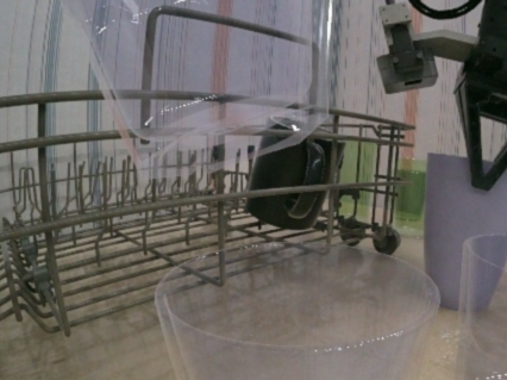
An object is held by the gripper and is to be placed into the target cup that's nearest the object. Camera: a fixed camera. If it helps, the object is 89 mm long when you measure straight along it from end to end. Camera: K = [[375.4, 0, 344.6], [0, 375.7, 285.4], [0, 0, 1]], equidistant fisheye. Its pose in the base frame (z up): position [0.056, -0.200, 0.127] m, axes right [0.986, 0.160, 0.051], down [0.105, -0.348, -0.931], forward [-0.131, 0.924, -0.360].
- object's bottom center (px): (229, 137)
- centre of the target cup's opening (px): (297, 277)
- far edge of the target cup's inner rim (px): (287, 243)
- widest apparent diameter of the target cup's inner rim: 269 px
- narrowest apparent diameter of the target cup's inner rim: 101 px
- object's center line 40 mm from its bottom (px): (202, 17)
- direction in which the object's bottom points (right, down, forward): [0.11, 0.76, 0.63]
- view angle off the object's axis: 76.5°
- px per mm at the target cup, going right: 3.4
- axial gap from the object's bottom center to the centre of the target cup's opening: 40.5 mm
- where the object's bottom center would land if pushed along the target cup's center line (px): (231, 257)
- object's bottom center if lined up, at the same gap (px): (300, 135)
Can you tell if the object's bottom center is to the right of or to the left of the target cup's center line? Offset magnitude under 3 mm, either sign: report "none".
left
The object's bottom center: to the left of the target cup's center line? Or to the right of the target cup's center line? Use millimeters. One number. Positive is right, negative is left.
-20.9
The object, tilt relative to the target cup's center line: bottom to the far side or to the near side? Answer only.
far side
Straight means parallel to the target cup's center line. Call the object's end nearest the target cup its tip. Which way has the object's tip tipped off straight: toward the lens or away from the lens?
Away from the lens, by 16.3°.
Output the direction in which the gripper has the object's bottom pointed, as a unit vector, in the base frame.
[0.11, 0.34, -0.93]
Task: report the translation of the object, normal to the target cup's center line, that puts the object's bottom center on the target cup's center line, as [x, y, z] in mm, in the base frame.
[27.4, -12.2, 0.0]
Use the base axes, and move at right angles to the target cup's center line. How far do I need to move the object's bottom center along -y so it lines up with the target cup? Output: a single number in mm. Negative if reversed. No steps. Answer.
12.2
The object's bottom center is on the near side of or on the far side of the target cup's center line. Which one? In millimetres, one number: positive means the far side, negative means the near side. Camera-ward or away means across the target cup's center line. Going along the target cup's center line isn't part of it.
21.4
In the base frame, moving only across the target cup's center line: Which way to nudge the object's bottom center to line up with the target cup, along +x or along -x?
+x
